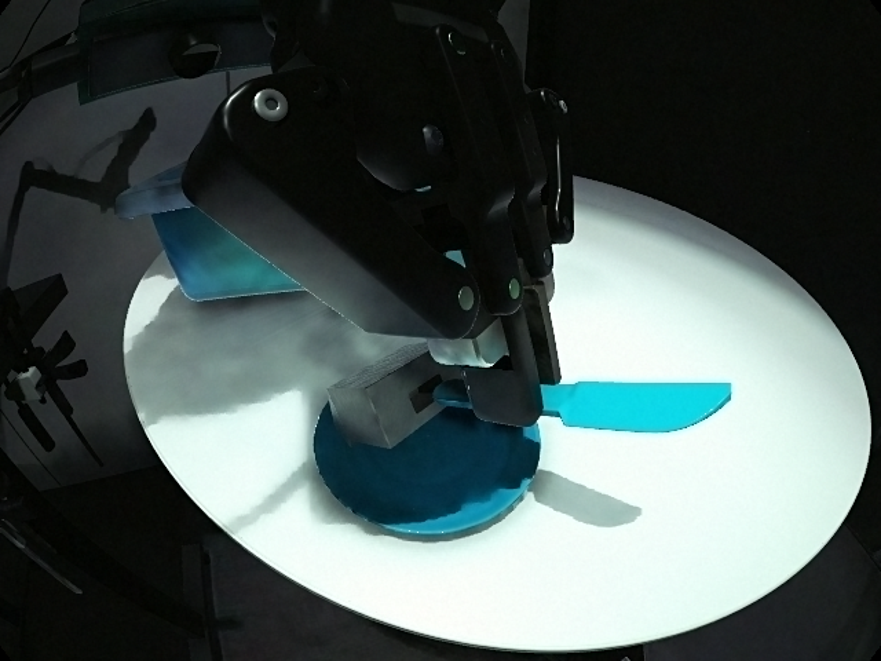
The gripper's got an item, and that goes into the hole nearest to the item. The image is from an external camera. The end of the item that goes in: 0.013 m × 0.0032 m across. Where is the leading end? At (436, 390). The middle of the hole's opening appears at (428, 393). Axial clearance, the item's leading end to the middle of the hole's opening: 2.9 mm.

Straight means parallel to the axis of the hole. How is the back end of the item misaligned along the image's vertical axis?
Tilted down
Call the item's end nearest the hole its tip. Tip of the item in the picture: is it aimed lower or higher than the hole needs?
higher
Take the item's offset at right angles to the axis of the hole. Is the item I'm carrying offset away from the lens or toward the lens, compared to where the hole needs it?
It's offset away from the lens.
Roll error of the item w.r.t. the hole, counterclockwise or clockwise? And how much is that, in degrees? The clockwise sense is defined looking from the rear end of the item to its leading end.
Counterclockwise, 11°
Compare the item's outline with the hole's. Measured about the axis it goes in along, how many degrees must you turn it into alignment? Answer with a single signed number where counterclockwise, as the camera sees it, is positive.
-11 degrees
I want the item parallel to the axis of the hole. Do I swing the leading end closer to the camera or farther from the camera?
Farther
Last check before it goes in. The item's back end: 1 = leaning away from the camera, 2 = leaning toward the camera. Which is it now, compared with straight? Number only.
1
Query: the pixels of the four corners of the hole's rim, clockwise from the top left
(407, 393), (439, 372), (446, 392), (416, 414)
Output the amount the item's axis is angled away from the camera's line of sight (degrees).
48°
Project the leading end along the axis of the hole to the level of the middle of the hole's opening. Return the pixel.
(431, 390)
